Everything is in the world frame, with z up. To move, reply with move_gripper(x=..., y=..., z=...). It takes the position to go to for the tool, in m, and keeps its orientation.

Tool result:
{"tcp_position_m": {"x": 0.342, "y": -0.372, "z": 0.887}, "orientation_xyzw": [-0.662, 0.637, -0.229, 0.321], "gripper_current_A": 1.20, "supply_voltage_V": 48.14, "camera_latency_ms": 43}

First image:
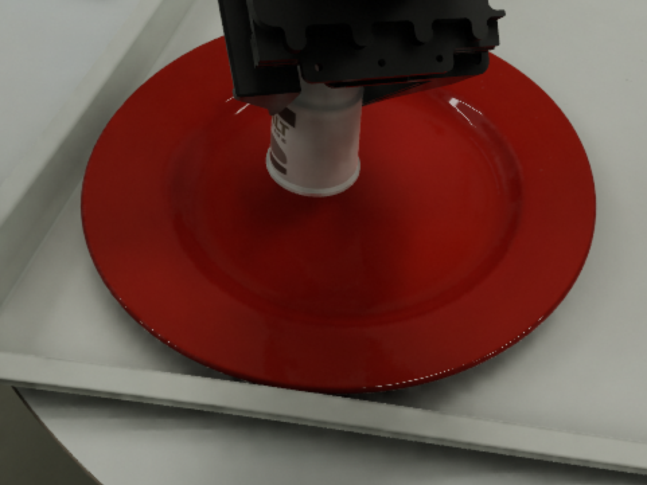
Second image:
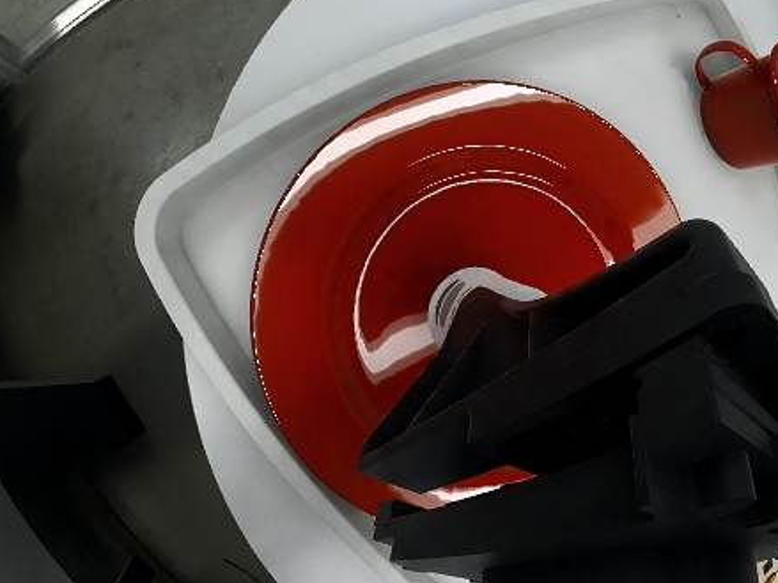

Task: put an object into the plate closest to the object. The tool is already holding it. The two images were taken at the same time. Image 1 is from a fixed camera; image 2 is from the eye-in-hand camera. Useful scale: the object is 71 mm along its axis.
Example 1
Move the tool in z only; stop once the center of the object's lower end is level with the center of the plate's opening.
move_gripper(x=0.342, y=-0.372, z=0.878)
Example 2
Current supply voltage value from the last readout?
48.14 V
